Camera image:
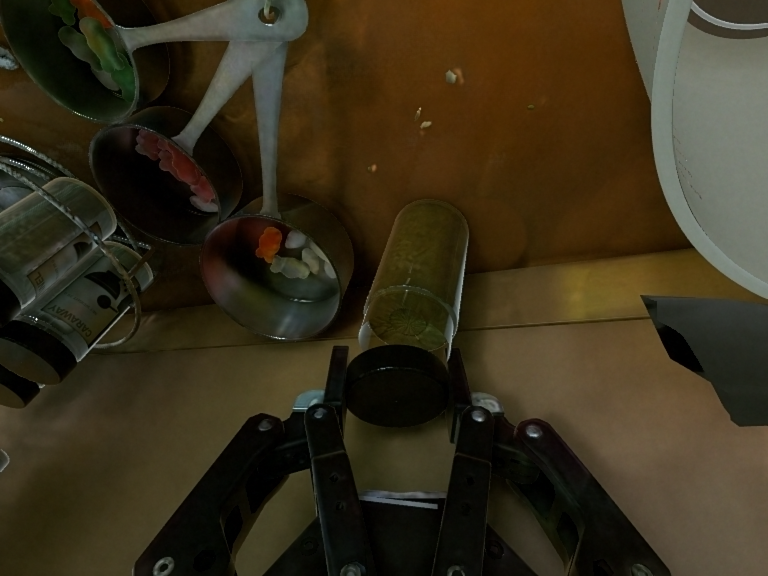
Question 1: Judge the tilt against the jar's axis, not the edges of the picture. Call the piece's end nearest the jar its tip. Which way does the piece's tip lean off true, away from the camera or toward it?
Away

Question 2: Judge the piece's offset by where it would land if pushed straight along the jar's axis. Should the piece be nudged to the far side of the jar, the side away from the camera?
No

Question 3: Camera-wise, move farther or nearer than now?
Nearer

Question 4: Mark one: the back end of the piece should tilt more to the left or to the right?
left
